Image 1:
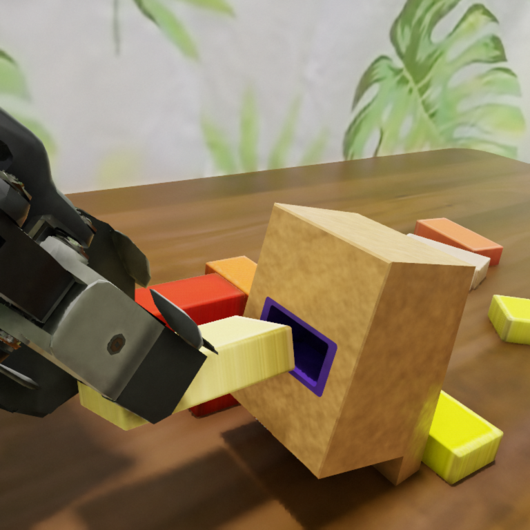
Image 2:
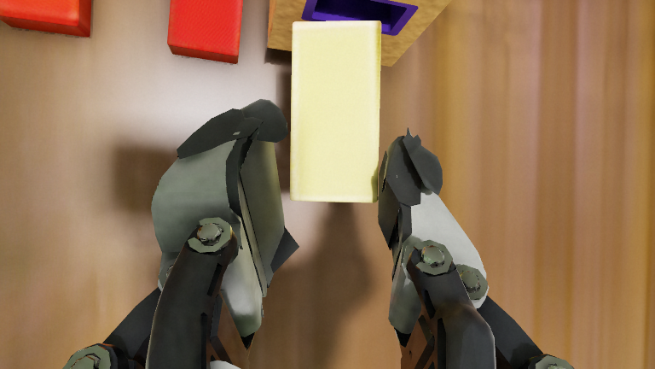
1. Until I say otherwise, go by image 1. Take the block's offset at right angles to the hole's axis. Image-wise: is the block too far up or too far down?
Too far up
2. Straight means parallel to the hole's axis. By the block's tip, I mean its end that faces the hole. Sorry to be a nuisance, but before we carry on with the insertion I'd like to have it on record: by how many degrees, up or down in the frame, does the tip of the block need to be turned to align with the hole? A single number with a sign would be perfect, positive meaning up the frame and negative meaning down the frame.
-11.0°
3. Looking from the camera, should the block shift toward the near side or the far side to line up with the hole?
Near side
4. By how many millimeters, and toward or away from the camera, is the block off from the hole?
7 mm away from the camera.
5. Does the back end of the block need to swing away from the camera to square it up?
No
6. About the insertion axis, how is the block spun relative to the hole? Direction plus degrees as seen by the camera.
CCW 18.7°
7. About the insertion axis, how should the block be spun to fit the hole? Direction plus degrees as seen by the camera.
CW 18.7°
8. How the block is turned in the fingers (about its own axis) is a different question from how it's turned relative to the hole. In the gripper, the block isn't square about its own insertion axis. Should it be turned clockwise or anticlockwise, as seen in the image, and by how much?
clockwise, 3.2°
